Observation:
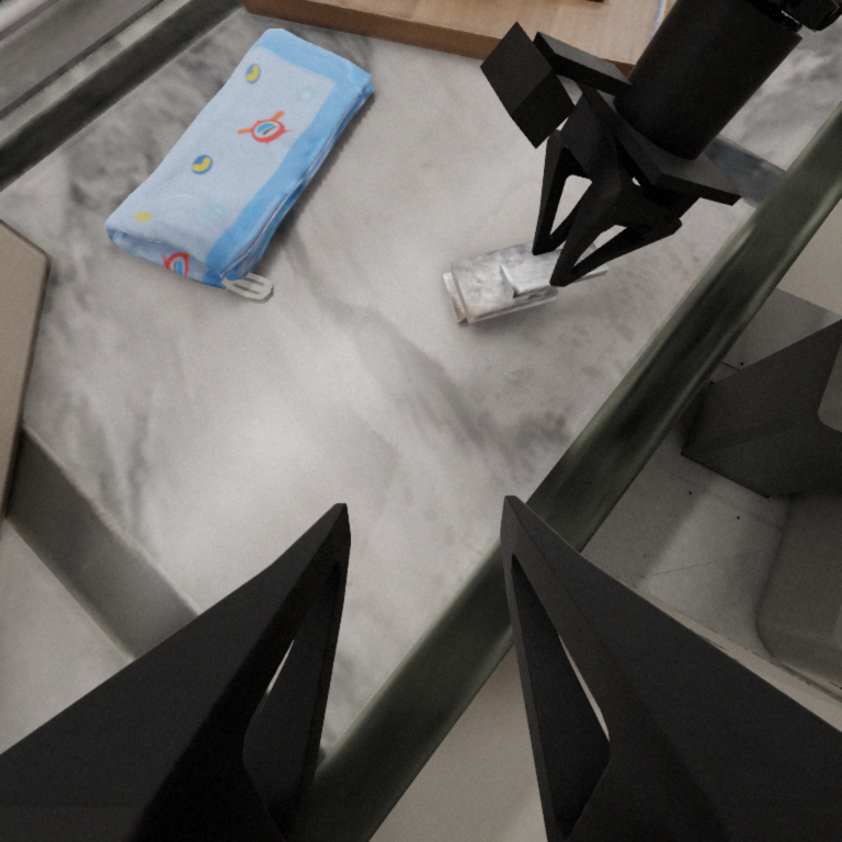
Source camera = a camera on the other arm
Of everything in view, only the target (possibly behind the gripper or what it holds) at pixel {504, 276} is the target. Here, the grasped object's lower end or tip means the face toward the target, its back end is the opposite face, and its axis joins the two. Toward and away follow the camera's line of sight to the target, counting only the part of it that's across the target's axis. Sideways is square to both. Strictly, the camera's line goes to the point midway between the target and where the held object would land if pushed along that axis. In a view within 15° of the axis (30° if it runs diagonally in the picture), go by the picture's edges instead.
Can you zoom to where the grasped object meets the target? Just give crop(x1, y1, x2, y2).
crop(390, 130, 730, 470)
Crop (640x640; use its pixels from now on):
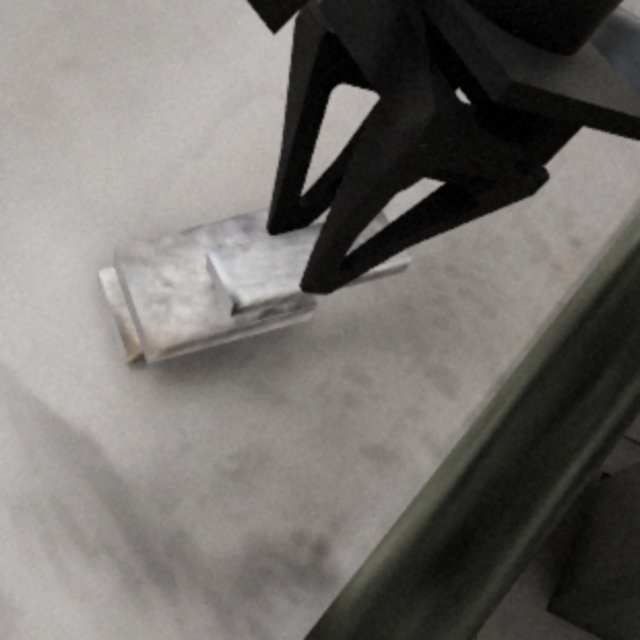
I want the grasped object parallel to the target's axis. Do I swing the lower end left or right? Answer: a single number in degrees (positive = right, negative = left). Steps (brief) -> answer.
Lower end at (303, 269)
10 mm back along its center line: (309, 250)
If it were straight, that would be at (311, 254)
The difference has a component of 2.8 px left
At about 2.57 px/mm, that's 2.8 / 2.57 = 1.1 mm
Its back end leans asin(1.1 / 10) = 6° that way, so its lower end points right
Answer: -6
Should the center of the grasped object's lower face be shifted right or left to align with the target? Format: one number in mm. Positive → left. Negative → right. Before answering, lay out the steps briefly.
Lower end at (303, 269), target at (214, 275)
Gap along the axis ≈ 10.7 mm
Pushed straight on, it lands at (296, 284)
Its miss has a component of 79.6 px right
Scale that way ≈ 2.39 px/mm
Offset = 79.6 / 2.39 = 33.3 mm
Answer: 33.3
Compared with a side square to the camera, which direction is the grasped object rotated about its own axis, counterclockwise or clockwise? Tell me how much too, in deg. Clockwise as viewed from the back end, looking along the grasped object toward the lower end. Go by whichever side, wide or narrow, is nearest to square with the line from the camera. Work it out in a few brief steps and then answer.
Across its lower end, its midline runs from (217, 292) to (389, 246)
Square to the camera, that would run from (214, 250) to (397, 288)
So it's rolled about 35° counterclockwise
Answer: 35 deg counterclockwise
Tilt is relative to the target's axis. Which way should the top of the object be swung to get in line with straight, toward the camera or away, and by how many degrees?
Toward the camera, 8°
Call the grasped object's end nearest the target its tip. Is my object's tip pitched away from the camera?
No.
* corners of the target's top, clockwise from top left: (113, 247), (276, 204), (318, 304), (149, 350)
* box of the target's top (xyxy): [113, 204, 318, 350]
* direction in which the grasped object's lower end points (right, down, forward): [0.07, 0.42, 0.91]
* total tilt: 11 deg
